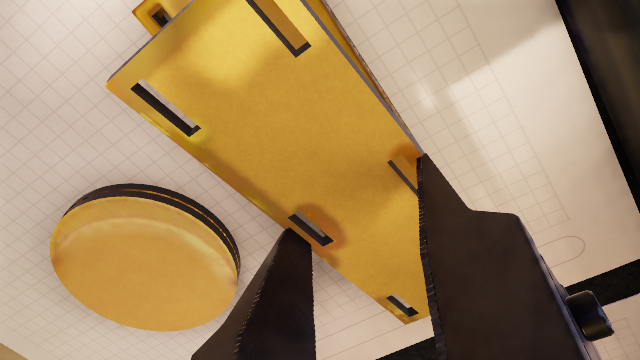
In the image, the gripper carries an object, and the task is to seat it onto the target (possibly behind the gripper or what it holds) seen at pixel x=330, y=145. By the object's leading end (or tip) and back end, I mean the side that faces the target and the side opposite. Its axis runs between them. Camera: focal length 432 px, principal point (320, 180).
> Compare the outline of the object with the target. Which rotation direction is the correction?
Clockwise
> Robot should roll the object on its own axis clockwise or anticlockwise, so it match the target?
clockwise
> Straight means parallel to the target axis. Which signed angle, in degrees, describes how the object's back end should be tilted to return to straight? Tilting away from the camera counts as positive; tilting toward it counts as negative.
-10°
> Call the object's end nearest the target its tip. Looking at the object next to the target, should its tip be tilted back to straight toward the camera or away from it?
Its tip should be tilted back away from the camera.
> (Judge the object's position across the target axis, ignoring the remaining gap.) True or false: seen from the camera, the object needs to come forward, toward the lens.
True
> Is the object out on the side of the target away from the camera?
Yes
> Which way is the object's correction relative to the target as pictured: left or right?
Left
